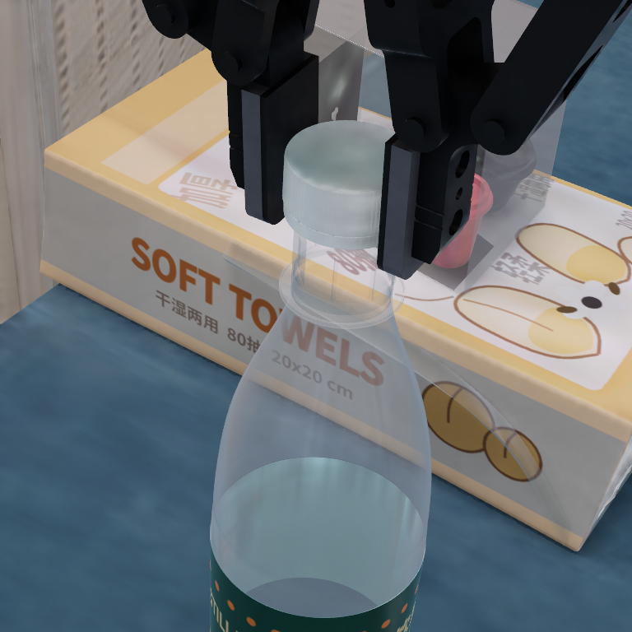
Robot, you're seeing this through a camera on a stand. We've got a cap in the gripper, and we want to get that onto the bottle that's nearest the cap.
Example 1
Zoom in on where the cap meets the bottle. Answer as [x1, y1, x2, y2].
[280, 150, 450, 320]
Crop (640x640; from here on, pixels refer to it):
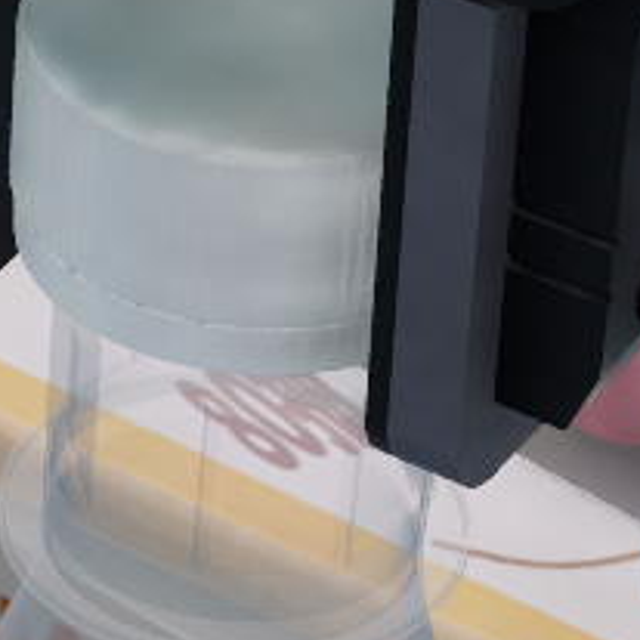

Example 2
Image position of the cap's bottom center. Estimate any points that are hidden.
(253, 234)

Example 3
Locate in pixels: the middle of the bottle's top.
(254, 294)

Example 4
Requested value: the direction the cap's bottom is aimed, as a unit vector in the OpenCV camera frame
[-0.05, 0.77, 0.63]

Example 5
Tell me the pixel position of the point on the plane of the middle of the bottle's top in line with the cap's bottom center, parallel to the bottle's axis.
(250, 272)

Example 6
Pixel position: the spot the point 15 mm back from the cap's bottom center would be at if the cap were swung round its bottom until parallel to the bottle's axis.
(272, 34)

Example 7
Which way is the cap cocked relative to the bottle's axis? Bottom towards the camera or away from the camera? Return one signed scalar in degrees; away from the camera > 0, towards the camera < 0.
+0.9

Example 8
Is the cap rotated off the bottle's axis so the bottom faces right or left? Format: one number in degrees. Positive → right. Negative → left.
+0.9

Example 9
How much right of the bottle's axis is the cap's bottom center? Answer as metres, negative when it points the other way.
-0.0004

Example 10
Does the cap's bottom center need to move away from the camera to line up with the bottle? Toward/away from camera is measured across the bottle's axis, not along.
no

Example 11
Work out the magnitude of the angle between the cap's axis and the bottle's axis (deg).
1.3°
